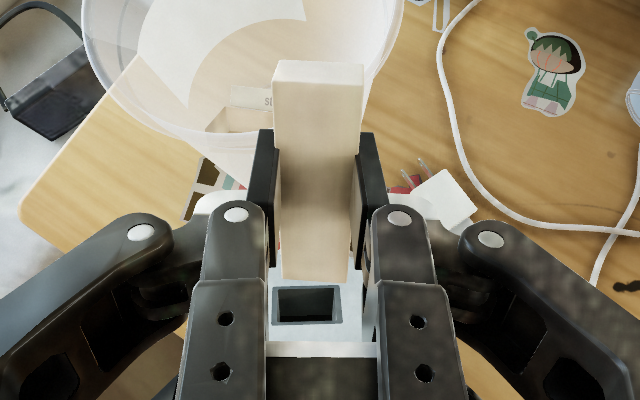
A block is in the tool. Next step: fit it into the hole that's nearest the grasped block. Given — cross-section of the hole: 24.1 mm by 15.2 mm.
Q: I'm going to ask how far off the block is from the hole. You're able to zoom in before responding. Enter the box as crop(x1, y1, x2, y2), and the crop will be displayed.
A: crop(110, 40, 470, 400)
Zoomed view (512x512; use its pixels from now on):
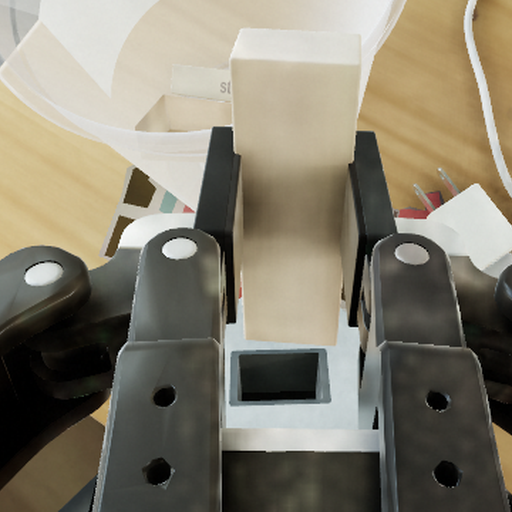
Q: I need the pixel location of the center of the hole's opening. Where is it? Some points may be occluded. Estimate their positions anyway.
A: (279, 376)
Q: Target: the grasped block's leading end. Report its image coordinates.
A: (292, 322)
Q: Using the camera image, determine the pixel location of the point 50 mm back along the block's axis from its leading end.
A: (295, 160)
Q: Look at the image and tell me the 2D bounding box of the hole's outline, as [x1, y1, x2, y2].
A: [237, 352, 323, 401]
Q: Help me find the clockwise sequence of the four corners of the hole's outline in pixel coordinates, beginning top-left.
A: (238, 354), (319, 352), (323, 398), (237, 401)
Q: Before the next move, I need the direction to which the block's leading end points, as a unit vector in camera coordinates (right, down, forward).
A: [-0.02, 0.77, 0.63]
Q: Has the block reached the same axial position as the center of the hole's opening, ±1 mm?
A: no
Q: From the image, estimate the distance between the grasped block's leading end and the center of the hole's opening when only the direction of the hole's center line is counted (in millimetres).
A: 26 mm
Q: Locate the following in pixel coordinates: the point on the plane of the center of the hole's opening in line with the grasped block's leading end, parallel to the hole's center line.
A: (290, 374)
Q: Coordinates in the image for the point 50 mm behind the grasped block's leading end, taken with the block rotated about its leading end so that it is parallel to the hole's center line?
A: (297, 179)
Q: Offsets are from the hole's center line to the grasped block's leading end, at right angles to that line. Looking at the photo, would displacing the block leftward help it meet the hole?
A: Yes
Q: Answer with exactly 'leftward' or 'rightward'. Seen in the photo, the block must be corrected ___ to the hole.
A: leftward
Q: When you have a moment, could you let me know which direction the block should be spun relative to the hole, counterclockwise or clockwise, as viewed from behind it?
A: Counterclockwise
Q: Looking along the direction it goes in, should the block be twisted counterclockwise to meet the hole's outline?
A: Yes.
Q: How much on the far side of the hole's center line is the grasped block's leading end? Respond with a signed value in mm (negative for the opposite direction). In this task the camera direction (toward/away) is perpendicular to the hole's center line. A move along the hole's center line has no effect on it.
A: 1
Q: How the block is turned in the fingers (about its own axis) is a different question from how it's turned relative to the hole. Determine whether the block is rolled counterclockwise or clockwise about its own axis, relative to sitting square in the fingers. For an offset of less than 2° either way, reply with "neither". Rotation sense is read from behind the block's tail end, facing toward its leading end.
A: clockwise
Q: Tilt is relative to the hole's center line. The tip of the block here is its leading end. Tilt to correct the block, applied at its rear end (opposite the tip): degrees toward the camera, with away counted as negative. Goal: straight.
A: 7°
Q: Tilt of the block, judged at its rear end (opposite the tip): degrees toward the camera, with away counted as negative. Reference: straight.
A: -7°
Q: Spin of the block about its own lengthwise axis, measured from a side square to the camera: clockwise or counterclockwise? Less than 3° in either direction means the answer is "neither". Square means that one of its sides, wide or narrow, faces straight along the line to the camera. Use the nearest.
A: clockwise
